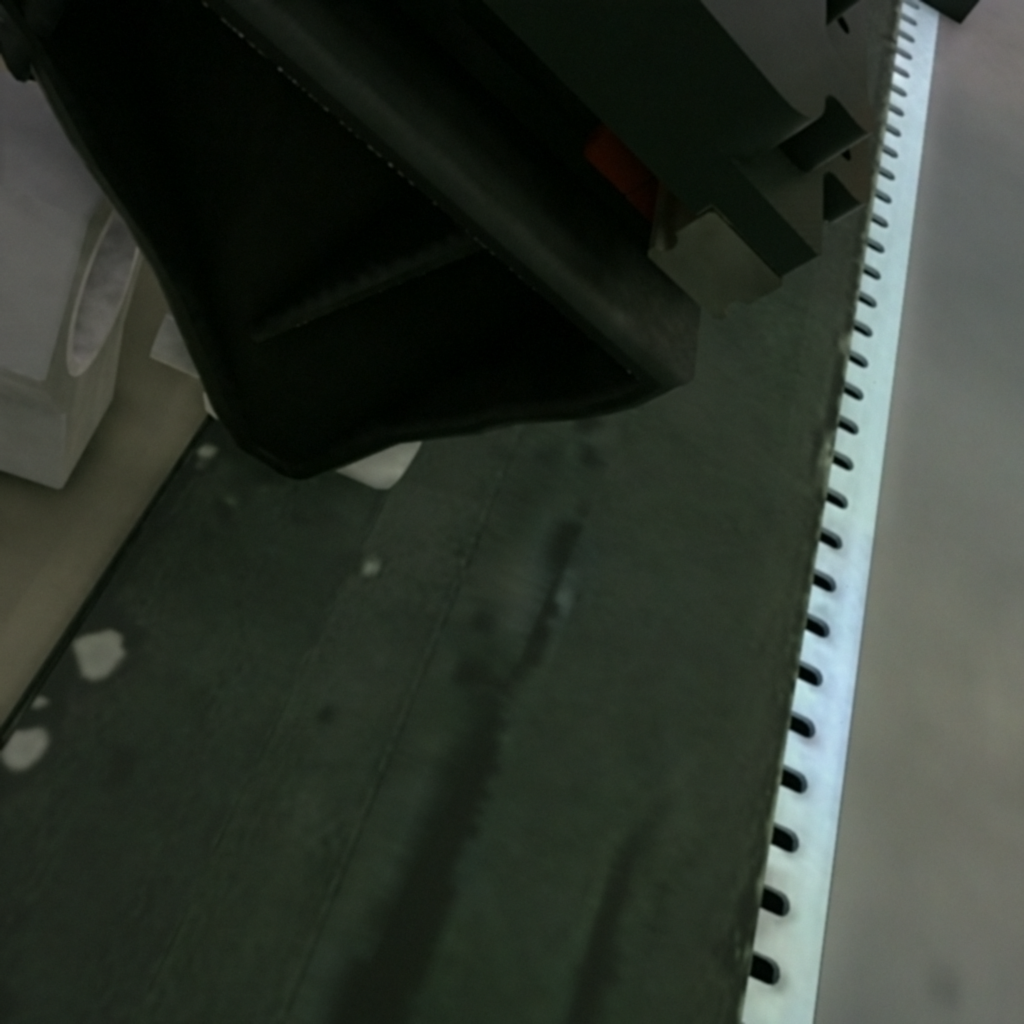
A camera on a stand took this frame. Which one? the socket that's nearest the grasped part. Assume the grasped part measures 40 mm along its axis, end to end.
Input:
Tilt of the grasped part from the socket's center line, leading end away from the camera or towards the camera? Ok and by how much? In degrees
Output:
4.5 degrees towards
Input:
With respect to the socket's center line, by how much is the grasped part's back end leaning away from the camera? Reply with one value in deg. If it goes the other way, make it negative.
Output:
4.5
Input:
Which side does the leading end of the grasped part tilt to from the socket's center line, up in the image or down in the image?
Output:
up
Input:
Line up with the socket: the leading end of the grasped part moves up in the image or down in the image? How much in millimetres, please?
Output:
2.1 mm up
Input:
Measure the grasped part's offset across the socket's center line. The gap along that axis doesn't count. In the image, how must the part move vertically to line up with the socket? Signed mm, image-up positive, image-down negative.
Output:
+2.1 mm
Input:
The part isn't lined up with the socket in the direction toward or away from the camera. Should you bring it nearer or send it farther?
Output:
Nearer
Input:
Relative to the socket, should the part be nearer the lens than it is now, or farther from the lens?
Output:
Nearer
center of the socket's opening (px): (107, 281)
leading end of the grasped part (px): (167, 319)
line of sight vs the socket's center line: 78.0 degrees
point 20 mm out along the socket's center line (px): (247, 334)
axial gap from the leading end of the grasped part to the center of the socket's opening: 8.3 mm
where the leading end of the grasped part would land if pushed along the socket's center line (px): (110, 298)
